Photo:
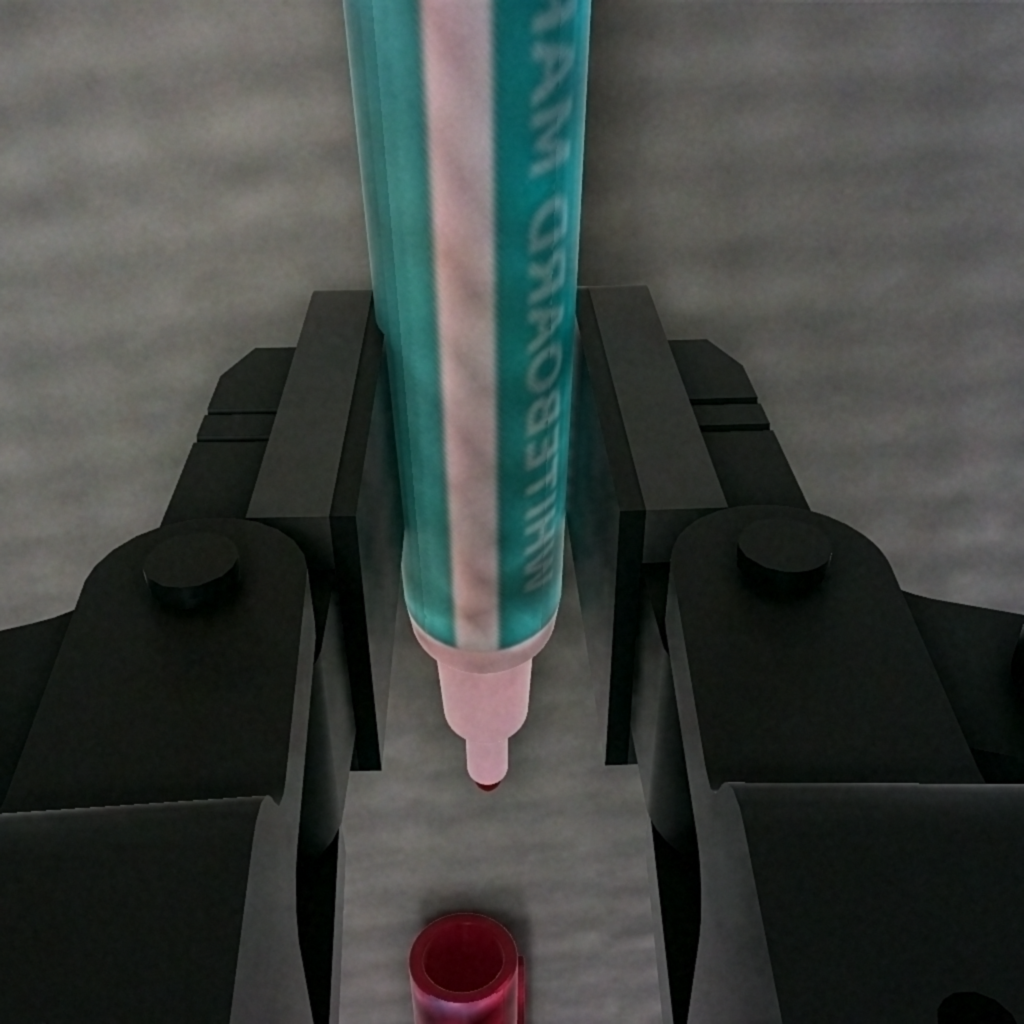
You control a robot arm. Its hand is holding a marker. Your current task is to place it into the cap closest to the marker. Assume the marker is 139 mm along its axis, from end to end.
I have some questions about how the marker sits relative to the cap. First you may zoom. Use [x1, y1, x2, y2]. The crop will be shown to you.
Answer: [200, 444, 780, 1024]
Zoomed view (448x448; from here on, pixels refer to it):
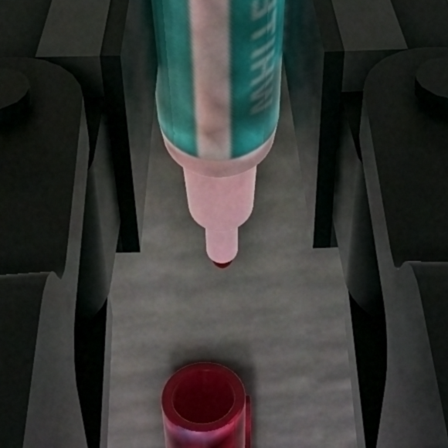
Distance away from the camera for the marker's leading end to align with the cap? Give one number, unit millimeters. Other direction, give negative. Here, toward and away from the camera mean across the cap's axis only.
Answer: -2.5
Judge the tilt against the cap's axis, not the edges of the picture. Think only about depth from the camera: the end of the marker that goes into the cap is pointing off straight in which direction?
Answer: Away from the camera
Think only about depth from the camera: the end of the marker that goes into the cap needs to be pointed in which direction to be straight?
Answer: Toward the camera
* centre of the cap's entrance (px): (203, 395)
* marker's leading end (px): (222, 263)
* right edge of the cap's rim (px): (234, 393)
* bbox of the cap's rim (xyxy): [172, 369, 234, 422]
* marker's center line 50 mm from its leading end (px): (217, 71)
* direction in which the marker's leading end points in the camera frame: [0.00, 0.67, 0.74]
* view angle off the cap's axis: 38 degrees
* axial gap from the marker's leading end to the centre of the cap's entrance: 30.3 mm
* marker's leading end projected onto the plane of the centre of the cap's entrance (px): (225, 382)
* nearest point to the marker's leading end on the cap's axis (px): (197, 275)
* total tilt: 17 degrees
